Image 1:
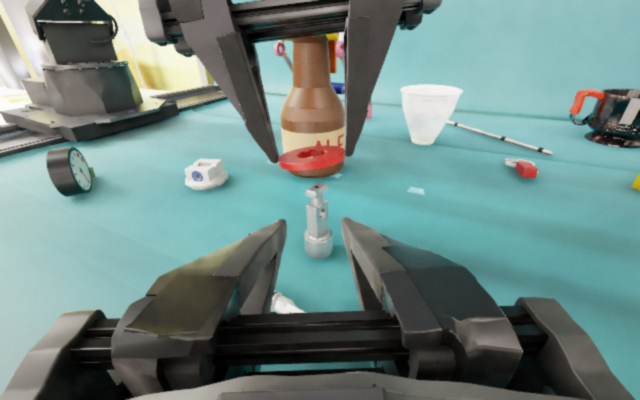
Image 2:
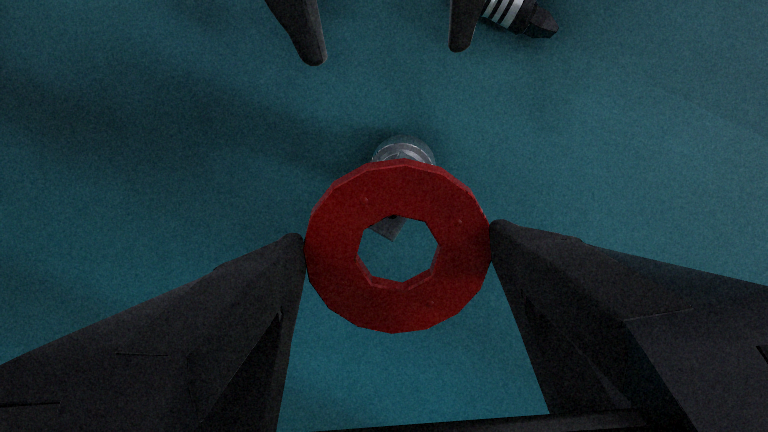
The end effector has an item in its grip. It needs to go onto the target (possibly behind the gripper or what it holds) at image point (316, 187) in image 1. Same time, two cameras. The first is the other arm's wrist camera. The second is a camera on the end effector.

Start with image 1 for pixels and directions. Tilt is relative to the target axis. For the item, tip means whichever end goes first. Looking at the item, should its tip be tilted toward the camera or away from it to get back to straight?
away
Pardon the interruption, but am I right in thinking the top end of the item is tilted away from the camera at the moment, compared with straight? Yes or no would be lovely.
Yes
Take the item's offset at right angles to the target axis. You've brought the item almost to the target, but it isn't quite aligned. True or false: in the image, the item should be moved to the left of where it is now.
False
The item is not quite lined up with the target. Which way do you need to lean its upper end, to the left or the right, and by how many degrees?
To the right, 5°
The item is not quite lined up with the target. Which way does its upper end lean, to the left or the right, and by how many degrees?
To the left, 5°
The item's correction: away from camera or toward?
Toward the camera.
